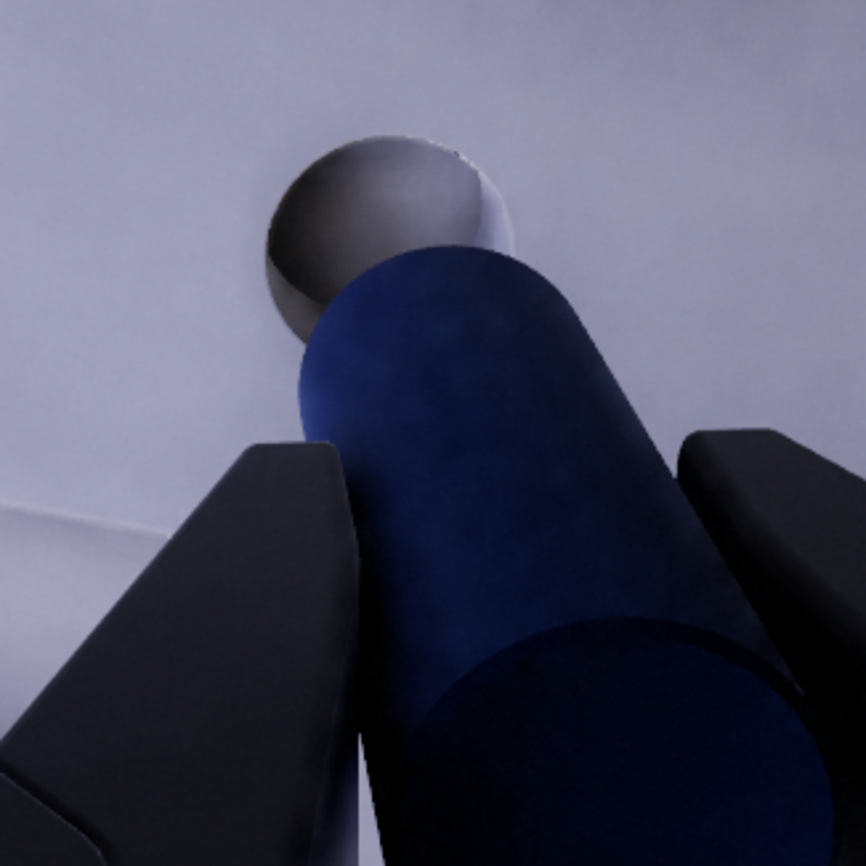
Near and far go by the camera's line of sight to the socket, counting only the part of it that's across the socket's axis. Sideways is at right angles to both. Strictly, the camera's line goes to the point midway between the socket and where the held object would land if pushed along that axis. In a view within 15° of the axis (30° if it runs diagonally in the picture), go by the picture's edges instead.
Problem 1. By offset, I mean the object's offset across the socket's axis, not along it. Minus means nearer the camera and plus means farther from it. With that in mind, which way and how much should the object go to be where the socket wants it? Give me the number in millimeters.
+2.8 mm

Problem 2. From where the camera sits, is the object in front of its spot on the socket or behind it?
in front
